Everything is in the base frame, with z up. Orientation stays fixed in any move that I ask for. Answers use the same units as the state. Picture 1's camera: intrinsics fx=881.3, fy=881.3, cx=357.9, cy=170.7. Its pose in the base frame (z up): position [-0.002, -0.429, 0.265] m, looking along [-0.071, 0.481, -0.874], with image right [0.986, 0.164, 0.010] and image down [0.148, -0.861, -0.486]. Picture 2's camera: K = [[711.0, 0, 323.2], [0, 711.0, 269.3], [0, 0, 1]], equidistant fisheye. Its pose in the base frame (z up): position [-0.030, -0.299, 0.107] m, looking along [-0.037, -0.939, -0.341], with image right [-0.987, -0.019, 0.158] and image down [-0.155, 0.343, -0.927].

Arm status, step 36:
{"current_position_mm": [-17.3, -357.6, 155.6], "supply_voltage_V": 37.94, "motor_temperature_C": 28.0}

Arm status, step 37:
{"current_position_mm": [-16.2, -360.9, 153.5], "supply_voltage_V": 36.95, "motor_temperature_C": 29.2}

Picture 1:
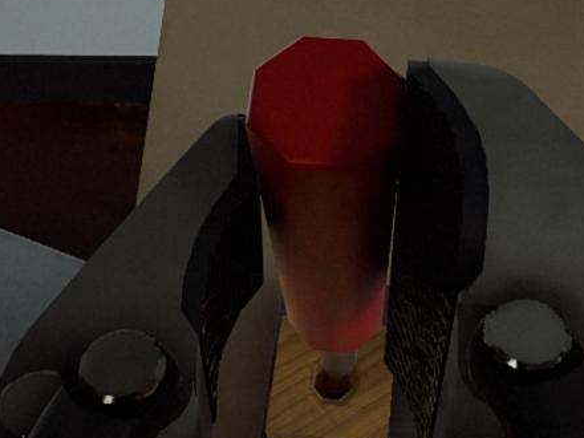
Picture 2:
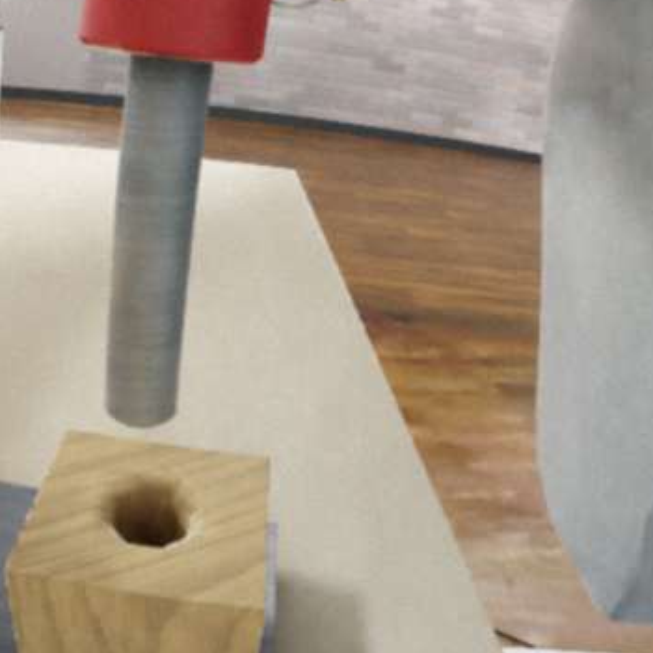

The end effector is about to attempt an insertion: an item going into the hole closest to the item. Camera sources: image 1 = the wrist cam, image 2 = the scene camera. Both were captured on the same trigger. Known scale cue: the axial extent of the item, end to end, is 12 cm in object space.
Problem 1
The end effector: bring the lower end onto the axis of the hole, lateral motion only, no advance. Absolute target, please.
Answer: [-17.9, -361.3, 153.5]

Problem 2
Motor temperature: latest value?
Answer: 29.2 C

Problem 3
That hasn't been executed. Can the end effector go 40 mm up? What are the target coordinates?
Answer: [-16.2, -360.9, 193.5]

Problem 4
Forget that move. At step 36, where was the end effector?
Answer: [-17.3, -357.6, 155.6]

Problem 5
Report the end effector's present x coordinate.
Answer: -16.2
